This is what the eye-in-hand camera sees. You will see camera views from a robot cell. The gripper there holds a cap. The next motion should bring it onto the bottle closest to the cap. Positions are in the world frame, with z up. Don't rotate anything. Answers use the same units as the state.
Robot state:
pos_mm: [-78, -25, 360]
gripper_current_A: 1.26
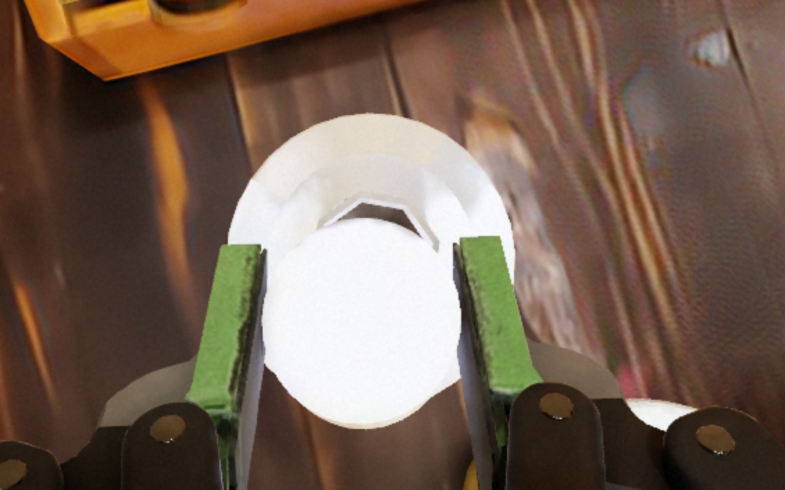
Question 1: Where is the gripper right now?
[-78, -25, 360]
